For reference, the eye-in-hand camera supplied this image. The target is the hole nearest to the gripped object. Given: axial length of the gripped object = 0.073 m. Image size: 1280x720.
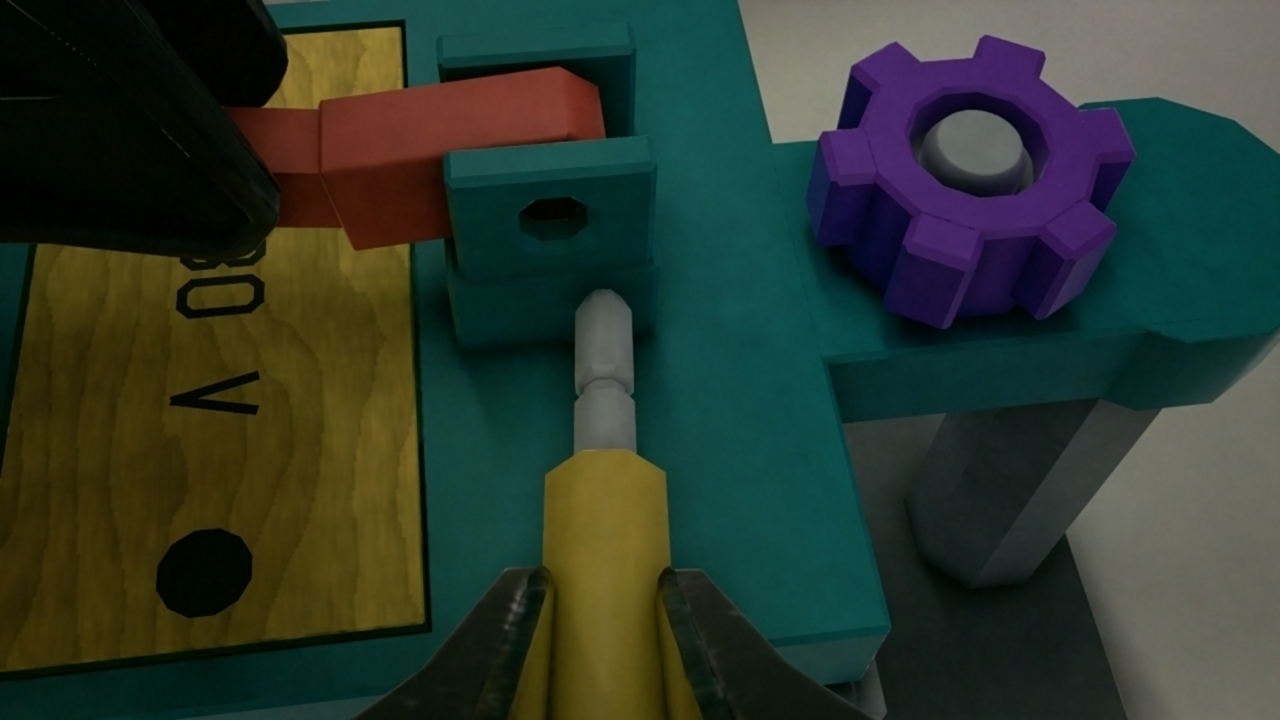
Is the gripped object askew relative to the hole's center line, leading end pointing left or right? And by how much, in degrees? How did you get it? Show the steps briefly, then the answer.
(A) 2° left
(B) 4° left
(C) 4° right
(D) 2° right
Leading end at (603, 300)
50 mm back along its center line: (607, 591)
If it were straight, that would be at (643, 630)
The difference has a component of 32.0 px left
At about 8.24 px/mm, that's 32.0 / 8.24 = 3.9 mm
Its tail end leans asin(3.9 / 50) = 4° that way, so its leading end points right
=> C
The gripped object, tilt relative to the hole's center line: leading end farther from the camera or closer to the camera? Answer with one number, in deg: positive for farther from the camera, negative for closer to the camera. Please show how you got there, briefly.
If it were straight, the gripped object would be seen about 56° from end-on
It's seen about 43° from end-on
Its tail end leans 56 - 43 = 13° closer to the camera, so its leading end points farther from the camera
=> 13
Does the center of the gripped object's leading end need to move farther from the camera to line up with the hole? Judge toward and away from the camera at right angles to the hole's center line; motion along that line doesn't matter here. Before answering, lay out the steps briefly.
Leading end at (603, 300), hole at (555, 226)
Gap along the axis ≈ 3.7 mm
Pushed straight in, it lands at (600, 280)
Its miss has a component of 58.2 px farther from the camera
Scale that way ≈ 4.16 px/mm
Offset = 58.2 / 4.16 = 14.0 mm
=> No
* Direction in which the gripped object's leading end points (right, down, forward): [-0.03, -0.72, 0.69]
